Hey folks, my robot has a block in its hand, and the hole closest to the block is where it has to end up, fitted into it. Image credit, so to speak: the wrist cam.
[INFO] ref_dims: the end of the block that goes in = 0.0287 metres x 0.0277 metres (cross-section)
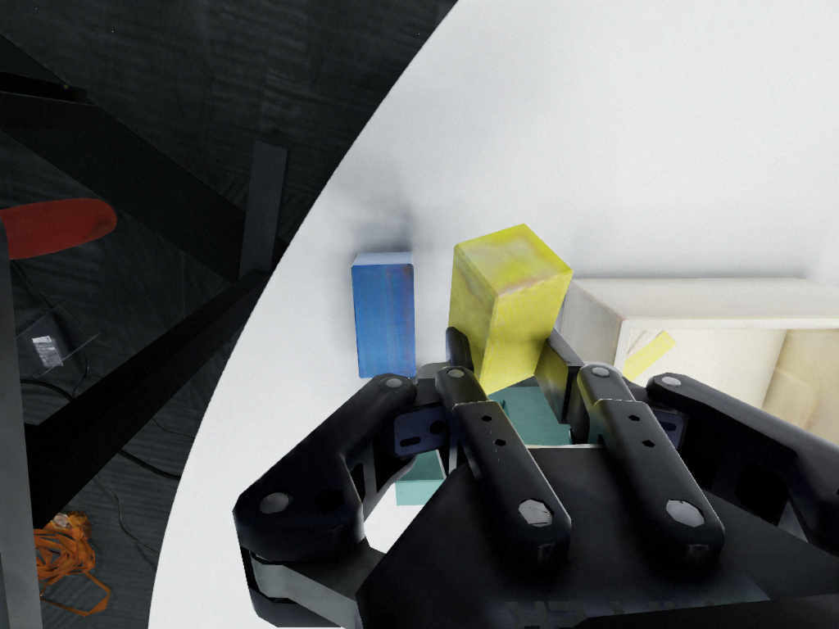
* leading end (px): (489, 362)
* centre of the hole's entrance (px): (479, 422)
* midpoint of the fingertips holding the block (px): (498, 347)
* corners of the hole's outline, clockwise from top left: (445, 401), (505, 399), (517, 447), (450, 449)
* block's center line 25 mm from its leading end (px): (497, 324)
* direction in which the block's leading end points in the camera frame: [0.01, 0.66, 0.75]
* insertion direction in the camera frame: [0.01, 0.83, 0.56]
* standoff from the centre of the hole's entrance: 37.8 mm
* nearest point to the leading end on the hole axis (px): (485, 362)
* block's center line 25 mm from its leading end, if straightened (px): (495, 313)
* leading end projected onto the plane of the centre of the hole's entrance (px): (483, 422)

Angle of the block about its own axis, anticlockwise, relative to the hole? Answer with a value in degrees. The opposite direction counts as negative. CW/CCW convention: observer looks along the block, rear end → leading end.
23

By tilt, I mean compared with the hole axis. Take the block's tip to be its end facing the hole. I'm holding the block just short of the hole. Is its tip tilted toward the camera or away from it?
Away from the camera.

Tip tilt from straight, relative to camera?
15° away from the camera.

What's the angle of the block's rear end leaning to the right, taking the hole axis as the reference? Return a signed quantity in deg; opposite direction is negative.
3

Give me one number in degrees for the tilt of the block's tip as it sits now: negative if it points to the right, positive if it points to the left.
+3°

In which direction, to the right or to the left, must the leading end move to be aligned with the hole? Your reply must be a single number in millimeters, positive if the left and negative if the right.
1.9

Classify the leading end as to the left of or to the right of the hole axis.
right
